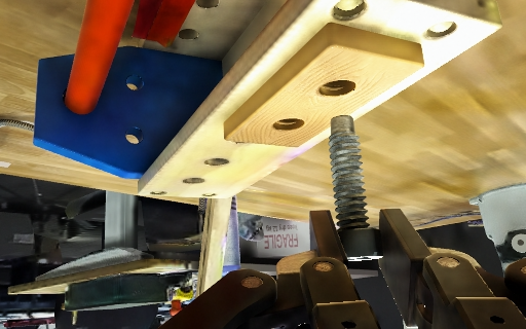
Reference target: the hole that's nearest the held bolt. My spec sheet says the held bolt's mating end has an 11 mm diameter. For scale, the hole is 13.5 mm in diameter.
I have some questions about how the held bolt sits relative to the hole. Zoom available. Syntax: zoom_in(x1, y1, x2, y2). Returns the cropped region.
zoom_in(240, 50, 420, 230)
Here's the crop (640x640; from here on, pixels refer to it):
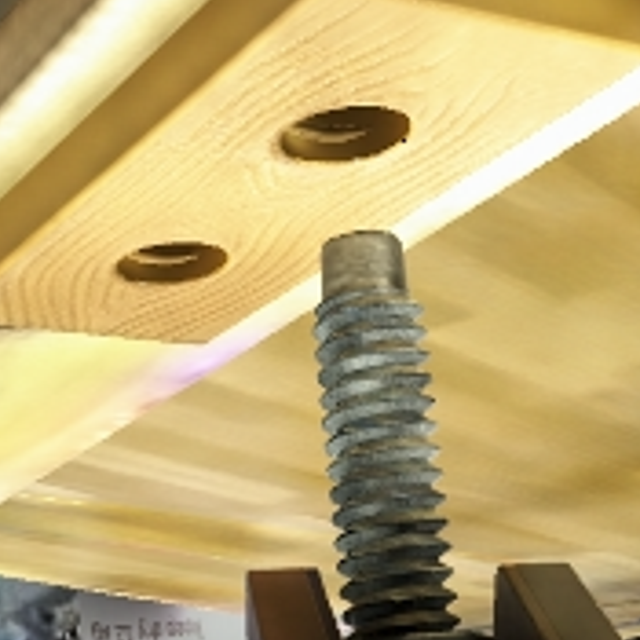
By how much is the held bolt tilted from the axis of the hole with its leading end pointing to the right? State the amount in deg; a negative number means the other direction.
+1
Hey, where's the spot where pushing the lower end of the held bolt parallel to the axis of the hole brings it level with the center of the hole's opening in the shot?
x=347, y=145
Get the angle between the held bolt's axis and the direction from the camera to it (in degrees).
70 degrees
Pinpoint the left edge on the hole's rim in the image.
x=279, y=147
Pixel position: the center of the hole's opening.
x=345, y=137
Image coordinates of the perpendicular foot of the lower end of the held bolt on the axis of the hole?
x=358, y=234
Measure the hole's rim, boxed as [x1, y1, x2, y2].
[280, 107, 411, 164]
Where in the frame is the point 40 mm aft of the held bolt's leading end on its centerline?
x=401, y=628
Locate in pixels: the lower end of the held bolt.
x=359, y=241
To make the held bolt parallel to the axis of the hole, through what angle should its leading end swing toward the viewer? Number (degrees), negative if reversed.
-2
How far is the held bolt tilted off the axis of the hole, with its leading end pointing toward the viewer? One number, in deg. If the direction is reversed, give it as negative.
+2
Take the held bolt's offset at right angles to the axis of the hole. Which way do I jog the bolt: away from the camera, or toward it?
toward
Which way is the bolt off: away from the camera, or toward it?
away
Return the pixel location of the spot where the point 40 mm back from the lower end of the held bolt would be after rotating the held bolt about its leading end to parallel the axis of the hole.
x=409, y=625
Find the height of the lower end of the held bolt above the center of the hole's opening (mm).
10.9 mm
